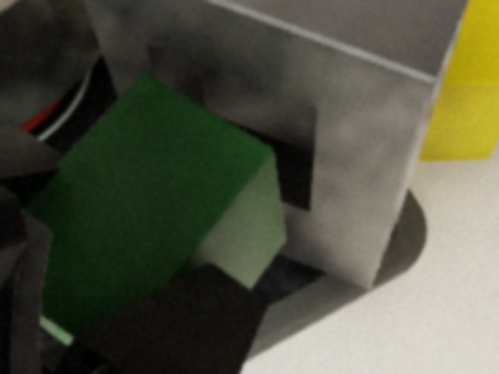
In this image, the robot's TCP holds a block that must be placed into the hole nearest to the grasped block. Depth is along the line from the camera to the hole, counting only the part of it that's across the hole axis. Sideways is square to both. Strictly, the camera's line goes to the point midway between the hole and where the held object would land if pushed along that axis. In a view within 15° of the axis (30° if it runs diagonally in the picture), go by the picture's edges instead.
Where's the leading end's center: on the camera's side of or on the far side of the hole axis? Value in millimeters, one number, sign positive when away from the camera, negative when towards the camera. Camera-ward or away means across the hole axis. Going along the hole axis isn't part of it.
0.4
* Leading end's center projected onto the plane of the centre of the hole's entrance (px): (236, 138)
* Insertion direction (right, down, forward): [0.34, -0.80, 0.49]
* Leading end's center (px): (222, 163)
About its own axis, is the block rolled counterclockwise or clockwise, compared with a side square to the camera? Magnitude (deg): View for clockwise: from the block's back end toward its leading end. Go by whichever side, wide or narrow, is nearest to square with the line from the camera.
22° counterclockwise
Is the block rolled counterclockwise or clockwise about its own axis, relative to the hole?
Counterclockwise
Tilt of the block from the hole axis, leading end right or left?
Right
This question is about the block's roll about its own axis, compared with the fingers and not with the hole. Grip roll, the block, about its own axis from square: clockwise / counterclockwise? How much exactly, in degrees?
7° counterclockwise
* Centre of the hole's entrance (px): (238, 138)
